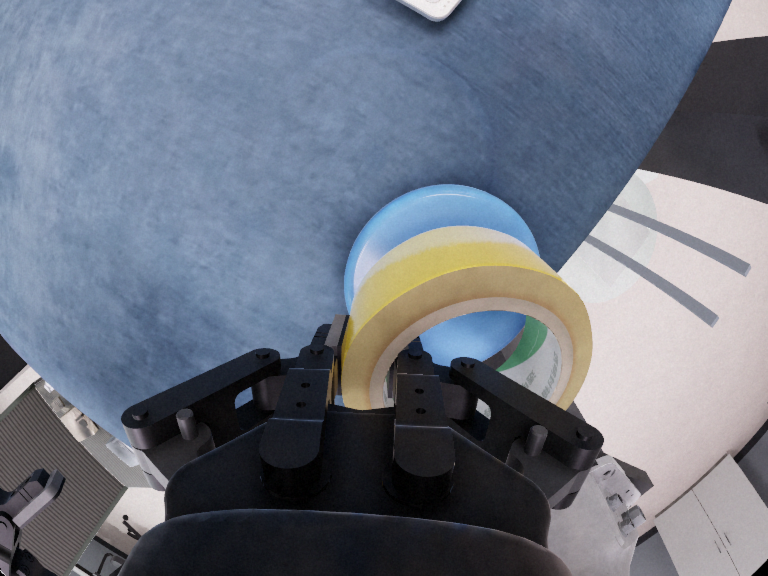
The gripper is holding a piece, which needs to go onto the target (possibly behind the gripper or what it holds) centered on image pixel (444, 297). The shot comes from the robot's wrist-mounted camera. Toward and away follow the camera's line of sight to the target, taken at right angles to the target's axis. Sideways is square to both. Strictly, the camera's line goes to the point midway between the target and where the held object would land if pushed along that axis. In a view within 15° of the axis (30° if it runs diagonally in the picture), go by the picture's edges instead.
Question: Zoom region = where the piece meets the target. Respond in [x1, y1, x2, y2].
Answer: [350, 160, 630, 440]
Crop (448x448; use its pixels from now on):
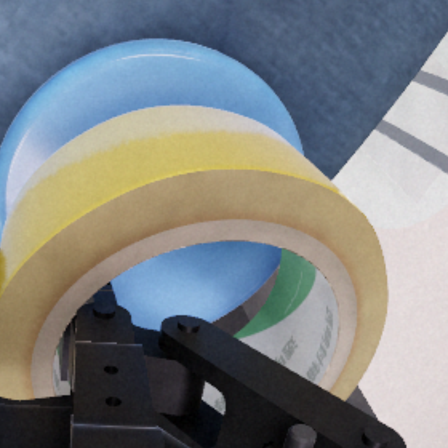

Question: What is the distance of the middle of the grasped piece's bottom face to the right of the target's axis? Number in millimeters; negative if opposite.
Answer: 0

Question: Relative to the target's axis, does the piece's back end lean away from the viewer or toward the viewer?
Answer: away

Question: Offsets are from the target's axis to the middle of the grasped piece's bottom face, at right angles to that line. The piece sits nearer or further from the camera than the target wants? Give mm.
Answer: Further, 15 mm.

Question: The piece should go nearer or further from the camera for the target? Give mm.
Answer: Nearer, 15 mm.

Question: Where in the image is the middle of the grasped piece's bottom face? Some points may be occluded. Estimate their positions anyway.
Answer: [168, 266]

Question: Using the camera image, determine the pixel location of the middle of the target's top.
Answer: [151, 220]

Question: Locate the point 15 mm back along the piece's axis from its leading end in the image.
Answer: [178, 293]

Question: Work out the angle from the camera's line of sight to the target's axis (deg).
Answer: 27.2

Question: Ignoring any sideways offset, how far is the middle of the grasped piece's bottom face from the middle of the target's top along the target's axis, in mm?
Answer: 6 mm

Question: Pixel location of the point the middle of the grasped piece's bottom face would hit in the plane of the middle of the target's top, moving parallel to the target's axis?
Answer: [165, 257]
